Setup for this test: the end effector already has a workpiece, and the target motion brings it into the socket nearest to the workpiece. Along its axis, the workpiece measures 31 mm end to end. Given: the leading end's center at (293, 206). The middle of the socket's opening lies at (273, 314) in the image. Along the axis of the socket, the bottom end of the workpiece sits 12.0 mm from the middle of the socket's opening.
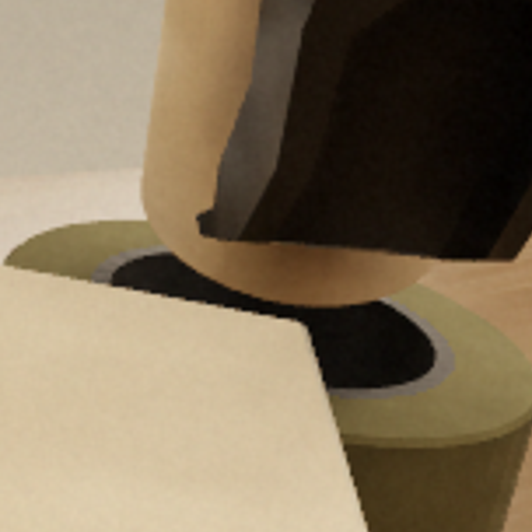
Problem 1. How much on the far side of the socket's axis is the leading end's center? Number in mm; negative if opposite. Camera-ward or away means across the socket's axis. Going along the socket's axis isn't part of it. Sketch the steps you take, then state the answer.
Leading end at (293, 206), socket at (273, 314)
Gap along the axis ≈ 12.0 mm
Pushed straight in, it lands at (264, 327)
Its miss has a component of 14.4 px nearer to the camera
Scale that way ≈ 3.52 px/mm
Offset = 14.4 / 3.52 = 4.1 mm
Answer: -4.1
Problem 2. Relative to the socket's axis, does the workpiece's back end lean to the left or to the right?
Left
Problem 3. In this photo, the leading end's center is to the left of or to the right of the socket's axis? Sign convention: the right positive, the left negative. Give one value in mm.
-0.5
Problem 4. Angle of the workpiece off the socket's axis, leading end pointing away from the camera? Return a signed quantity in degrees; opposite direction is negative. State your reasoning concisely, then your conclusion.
If it were straight, the workpiece would be seen about 75° from end-on
It's seen about 55° from end-on
Its back end leans 75 - 55 = 20° nearer to the camera, so its leading end points further from the camera
Answer: 20
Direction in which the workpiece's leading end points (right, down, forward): [-0.13, 0.80, 0.59]
